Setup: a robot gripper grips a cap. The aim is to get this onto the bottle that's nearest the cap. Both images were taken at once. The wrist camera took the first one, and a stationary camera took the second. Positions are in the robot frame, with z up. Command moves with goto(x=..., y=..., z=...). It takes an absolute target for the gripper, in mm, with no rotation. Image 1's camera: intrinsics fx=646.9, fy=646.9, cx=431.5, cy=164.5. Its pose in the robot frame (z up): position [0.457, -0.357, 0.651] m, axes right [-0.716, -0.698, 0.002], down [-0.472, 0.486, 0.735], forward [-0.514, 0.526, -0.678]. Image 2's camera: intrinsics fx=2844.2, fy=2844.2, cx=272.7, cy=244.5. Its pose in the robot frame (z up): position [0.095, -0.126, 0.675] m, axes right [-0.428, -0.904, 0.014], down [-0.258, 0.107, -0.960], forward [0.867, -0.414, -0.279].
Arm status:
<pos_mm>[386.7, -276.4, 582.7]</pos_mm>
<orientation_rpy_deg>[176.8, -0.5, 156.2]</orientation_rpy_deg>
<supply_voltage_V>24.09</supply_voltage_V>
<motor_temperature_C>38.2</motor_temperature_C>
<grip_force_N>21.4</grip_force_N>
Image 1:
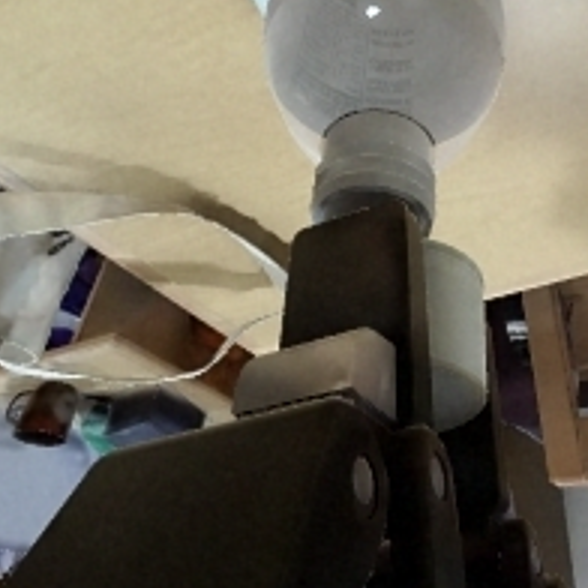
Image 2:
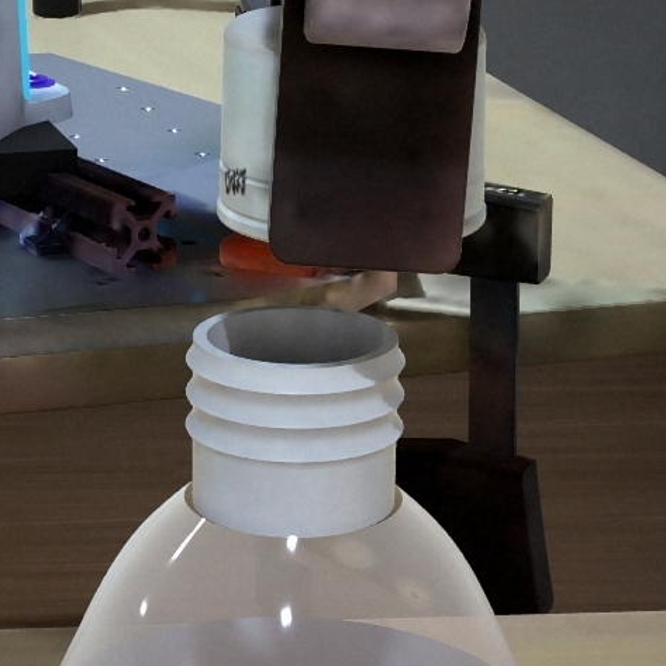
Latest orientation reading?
[176.8, -0.5, 156.2]
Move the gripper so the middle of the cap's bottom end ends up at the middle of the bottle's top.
goto(x=390.3, y=-271.1, z=567.2)
